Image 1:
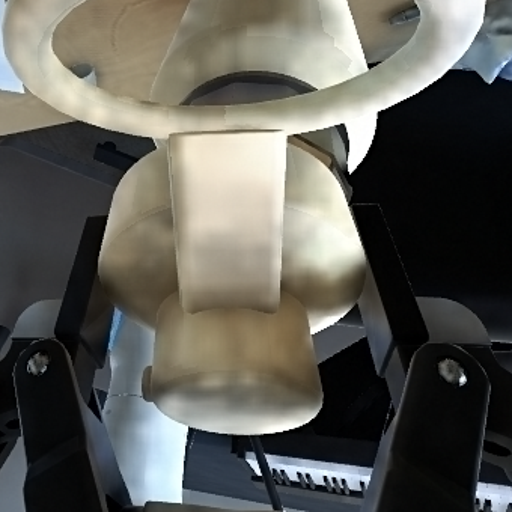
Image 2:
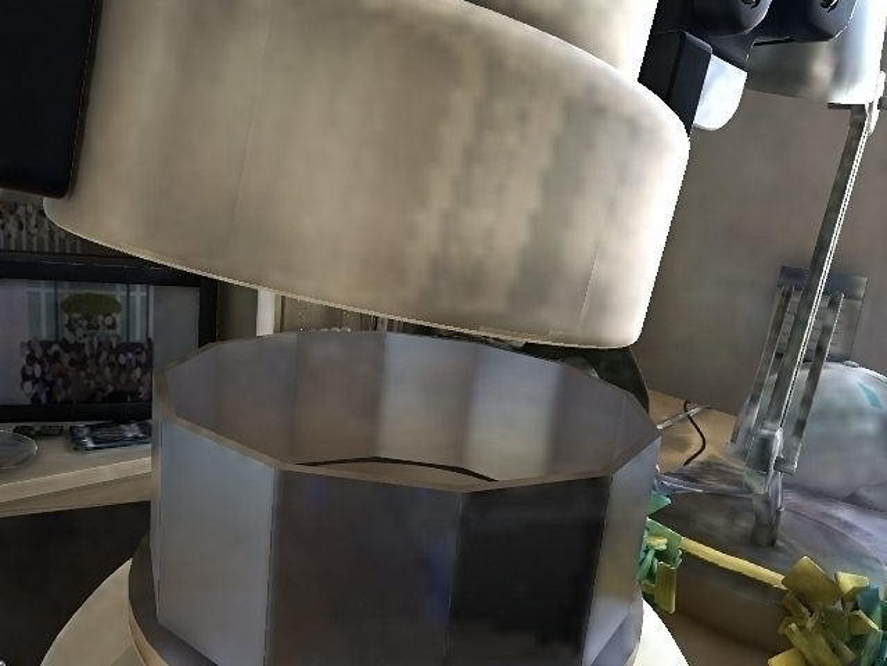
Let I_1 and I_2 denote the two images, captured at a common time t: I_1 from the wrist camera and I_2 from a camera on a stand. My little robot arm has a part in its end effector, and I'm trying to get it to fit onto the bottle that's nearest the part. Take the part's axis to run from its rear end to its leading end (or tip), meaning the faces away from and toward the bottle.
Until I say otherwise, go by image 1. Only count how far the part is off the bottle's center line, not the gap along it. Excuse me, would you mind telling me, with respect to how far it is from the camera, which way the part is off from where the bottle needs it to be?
Too near the camera

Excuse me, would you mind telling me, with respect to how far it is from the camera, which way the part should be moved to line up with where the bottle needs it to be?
Farther from the camera

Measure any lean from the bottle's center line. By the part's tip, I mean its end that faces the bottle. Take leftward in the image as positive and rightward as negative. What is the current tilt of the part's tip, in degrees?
8°

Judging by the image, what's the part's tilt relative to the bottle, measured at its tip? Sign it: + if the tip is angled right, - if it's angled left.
-8°

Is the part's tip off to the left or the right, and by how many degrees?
The left, 8°

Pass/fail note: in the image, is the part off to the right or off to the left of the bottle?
Off to the left
